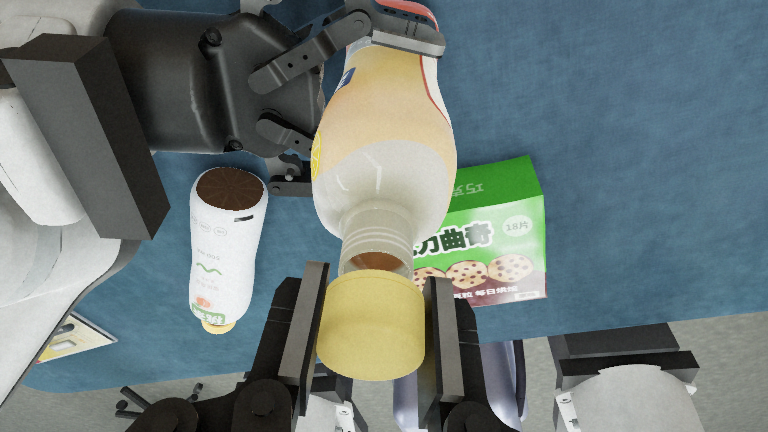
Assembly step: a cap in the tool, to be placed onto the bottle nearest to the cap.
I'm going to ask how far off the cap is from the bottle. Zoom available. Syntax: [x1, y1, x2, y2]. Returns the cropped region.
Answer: [250, 170, 460, 380]
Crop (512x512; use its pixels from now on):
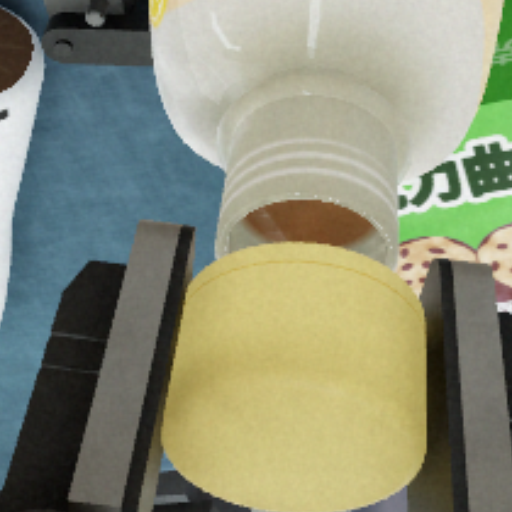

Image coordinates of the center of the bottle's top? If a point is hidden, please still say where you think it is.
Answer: [306, 255]

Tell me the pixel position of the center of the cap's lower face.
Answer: [302, 319]

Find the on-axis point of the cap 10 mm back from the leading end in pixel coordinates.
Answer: [297, 389]

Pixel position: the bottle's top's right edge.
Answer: [399, 261]

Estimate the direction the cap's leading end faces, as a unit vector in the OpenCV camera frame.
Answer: [0.05, -0.68, 0.73]

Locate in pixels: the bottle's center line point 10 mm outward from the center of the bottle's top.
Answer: [302, 314]

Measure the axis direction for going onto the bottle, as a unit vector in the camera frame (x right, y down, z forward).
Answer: [0.04, -0.68, 0.73]

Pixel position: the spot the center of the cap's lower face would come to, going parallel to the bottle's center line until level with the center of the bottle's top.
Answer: [308, 232]

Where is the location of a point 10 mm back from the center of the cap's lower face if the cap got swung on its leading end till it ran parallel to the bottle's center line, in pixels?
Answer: [298, 389]

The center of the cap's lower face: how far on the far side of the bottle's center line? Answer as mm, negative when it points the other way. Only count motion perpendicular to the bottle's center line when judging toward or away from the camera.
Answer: -5.0

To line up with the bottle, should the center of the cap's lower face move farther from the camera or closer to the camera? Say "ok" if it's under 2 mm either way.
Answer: farther

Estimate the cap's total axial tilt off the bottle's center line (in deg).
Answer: 0

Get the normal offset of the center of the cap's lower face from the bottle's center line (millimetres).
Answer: 5.0
